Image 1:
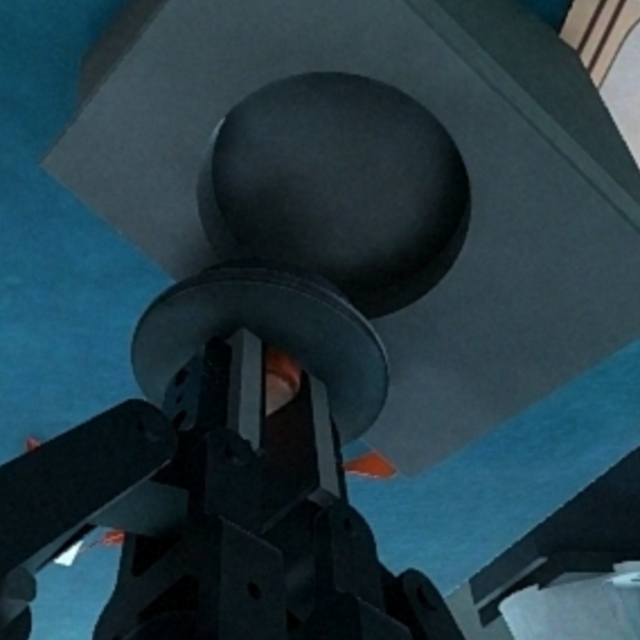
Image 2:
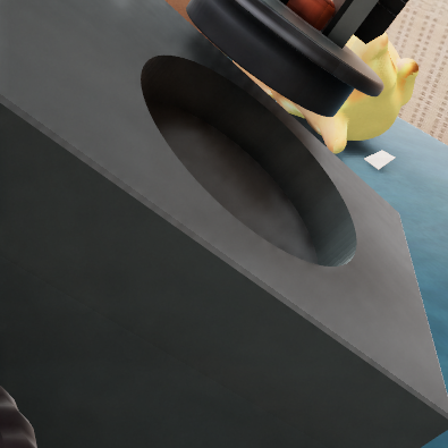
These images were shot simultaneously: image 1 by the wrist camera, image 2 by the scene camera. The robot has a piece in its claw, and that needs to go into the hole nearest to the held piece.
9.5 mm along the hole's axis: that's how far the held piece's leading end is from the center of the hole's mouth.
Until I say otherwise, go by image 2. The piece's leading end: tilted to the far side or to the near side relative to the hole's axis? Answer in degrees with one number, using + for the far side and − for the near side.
-3
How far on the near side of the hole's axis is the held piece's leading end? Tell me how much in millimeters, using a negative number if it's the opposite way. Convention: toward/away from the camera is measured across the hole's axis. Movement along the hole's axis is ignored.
-31.0
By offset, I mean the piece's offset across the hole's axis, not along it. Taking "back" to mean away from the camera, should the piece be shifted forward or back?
forward
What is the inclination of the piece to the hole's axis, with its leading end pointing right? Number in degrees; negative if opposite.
+9
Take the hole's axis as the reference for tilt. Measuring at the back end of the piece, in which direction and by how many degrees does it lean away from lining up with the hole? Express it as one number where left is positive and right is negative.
+9°
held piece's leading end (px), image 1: [265, 333]
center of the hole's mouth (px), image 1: [328, 206]
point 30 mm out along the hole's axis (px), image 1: [310, 266]
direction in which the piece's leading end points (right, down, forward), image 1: [0.17, -0.59, 0.79]
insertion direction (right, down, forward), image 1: [0.22, -0.46, 0.86]
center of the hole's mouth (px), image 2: [262, 158]
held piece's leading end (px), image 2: [264, 63]
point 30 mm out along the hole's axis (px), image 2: [349, 71]
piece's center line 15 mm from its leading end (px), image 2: [294, 18]
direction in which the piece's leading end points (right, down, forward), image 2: [-0.61, 0.74, 0.30]
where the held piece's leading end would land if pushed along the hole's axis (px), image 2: [243, 86]
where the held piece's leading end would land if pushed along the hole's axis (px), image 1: [272, 313]
